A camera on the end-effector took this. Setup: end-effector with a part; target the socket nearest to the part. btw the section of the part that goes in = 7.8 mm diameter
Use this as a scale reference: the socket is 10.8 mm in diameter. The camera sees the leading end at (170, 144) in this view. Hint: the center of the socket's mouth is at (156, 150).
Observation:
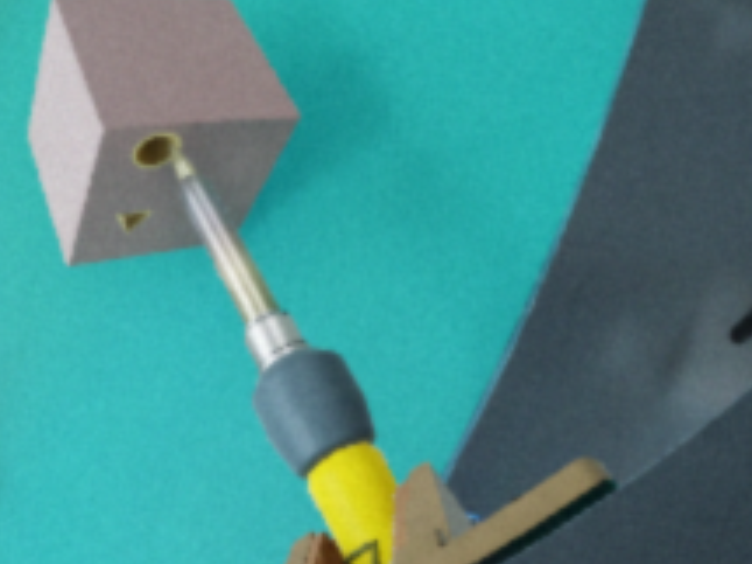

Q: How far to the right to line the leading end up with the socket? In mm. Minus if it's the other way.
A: -3.7

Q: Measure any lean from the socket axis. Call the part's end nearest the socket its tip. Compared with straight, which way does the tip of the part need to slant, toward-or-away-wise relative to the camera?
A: Toward the camera

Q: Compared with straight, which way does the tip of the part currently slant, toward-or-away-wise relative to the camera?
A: Away from the camera

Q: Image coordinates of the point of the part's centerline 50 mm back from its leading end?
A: (254, 300)

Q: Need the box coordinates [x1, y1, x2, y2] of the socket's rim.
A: [135, 135, 177, 165]

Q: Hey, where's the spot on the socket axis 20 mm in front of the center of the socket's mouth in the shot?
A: (183, 213)

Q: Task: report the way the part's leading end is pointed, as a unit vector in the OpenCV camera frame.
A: [-0.39, -0.75, 0.54]

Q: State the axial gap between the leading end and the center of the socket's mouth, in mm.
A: 1.1 mm

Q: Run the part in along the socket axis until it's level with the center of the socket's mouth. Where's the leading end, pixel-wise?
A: (168, 140)
